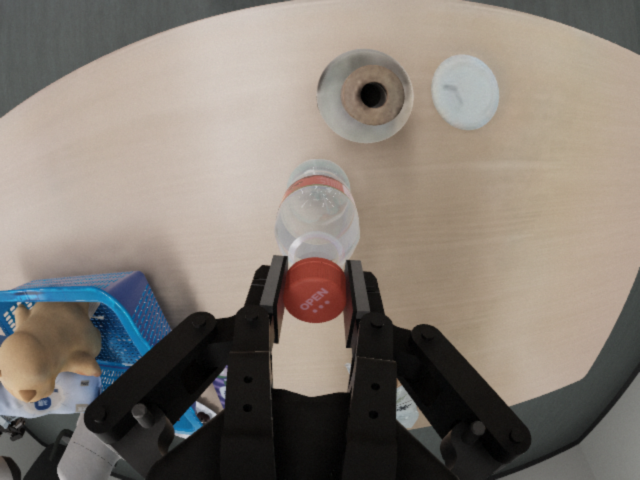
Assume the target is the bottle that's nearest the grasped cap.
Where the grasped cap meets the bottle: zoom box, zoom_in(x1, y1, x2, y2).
zoom_in(250, 200, 370, 320)
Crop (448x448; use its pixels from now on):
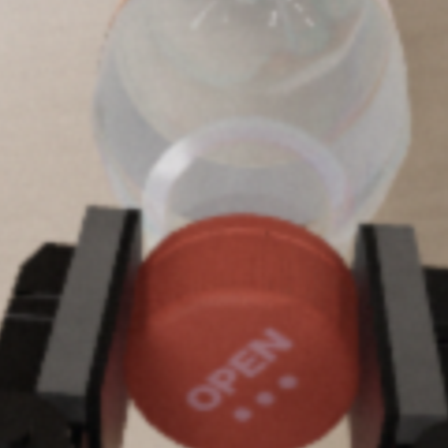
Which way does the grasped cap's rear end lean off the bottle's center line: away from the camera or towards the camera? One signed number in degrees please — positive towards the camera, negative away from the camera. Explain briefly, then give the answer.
If it were straight, the grasped cap would be seen about 34° from end-on
It's seen about 40° from end-on
Its rear end leans 40 - 34 = 6° away from the camera, so its leading end points towards the camera
So: -6
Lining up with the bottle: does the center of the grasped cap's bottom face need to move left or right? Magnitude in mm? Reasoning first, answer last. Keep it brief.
Leading end at (245, 304), bottle at (248, 218)
Gap along the axis ≈ 25.4 mm
Pushed straight on, it lands at (247, 207)
Its miss has a component of 0.6 px left
Scale that way ≈ 6.77 px/mm
Offset = 0.6 / 6.77 = 0.1 mm
So: Right, 0.1 mm
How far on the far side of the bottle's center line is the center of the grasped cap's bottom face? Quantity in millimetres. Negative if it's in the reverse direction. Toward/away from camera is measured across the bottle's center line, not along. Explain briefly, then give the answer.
Leading end at (245, 304), bottle at (248, 218)
Gap along the axis ≈ 25.4 mm
Pushed straight on, it lands at (247, 207)
Its miss has a component of 11.2 px towards the camera
Scale that way ≈ 5.88 px/mm
Offset = 11.2 / 5.88 = 1.9 mm
So: -1.9
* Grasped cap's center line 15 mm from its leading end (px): (240, 386)
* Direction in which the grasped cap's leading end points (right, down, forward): [0.02, -0.53, 0.85]
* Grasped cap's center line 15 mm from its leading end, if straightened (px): (243, 376)
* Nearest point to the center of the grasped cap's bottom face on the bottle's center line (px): (245, 316)
